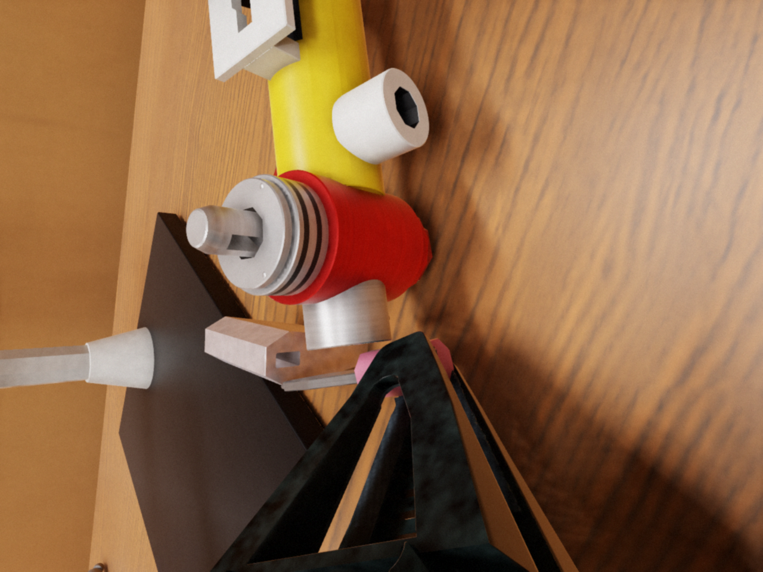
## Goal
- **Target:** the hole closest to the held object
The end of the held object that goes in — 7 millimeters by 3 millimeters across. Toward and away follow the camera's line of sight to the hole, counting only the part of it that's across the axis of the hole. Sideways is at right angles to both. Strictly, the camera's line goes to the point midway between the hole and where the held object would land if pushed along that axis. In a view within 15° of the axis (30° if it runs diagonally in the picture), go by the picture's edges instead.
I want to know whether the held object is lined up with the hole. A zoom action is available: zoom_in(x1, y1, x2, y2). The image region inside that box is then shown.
zoom_in(230, 330, 340, 440)
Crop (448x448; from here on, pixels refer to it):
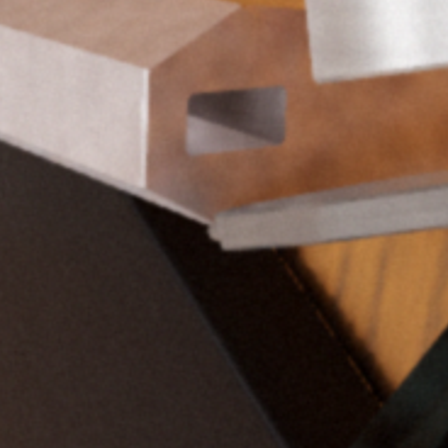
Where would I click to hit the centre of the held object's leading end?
(212, 231)
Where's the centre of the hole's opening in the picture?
(237, 119)
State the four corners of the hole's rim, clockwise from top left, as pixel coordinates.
(187, 94), (286, 85), (284, 144), (185, 156)
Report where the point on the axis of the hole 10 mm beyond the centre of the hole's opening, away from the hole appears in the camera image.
(304, 141)
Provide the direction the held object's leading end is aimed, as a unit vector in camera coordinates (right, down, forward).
[-0.75, 0.22, 0.63]
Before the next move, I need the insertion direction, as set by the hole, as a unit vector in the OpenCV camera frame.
[-0.65, -0.05, 0.76]
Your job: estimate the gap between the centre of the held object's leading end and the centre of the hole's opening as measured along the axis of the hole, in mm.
0.2 mm
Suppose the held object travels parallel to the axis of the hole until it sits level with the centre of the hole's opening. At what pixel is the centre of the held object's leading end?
(211, 230)
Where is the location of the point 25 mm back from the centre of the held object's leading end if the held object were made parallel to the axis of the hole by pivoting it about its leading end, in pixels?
(394, 306)
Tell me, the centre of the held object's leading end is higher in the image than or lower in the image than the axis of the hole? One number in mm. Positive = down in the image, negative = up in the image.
8.6
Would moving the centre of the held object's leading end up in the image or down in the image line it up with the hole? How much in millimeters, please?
up, 8.6 mm
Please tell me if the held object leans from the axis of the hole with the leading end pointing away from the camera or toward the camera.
toward
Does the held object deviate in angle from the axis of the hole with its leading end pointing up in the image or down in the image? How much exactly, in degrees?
down, 17.6°
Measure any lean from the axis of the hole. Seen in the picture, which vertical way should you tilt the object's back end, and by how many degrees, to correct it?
Down, 17.6°
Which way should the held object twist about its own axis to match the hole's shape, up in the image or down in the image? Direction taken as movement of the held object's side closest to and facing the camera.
up
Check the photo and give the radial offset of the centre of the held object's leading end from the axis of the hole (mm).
8.7 mm
